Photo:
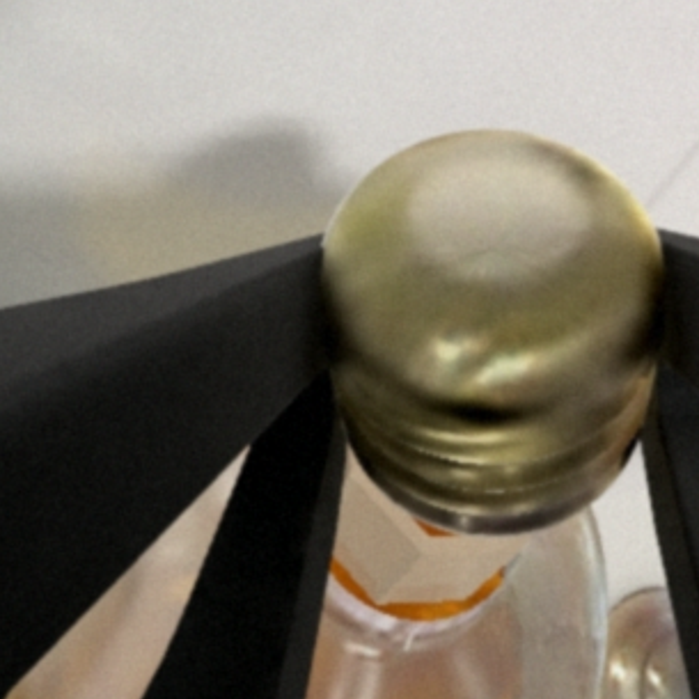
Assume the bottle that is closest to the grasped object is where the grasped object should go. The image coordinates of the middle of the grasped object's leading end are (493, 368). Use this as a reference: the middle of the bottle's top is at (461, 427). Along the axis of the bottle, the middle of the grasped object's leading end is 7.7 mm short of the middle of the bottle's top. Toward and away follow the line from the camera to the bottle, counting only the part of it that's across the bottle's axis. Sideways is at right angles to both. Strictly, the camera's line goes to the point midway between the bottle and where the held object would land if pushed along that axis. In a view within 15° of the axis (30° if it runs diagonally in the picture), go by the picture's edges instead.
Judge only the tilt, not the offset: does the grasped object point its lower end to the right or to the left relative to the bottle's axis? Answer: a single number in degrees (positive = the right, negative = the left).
16.3
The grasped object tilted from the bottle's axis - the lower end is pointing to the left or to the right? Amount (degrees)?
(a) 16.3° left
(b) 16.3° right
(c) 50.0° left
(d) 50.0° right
b
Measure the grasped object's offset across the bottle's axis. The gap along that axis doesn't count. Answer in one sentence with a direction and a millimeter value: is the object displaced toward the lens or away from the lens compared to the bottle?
It is displaced 2.0 mm away from the lens.
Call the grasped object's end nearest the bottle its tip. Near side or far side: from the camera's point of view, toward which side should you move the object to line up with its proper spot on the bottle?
Near side
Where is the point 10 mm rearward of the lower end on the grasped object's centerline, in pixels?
(496, 310)
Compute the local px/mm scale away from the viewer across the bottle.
9.6
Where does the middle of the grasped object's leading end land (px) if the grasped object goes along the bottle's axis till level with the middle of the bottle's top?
(465, 404)
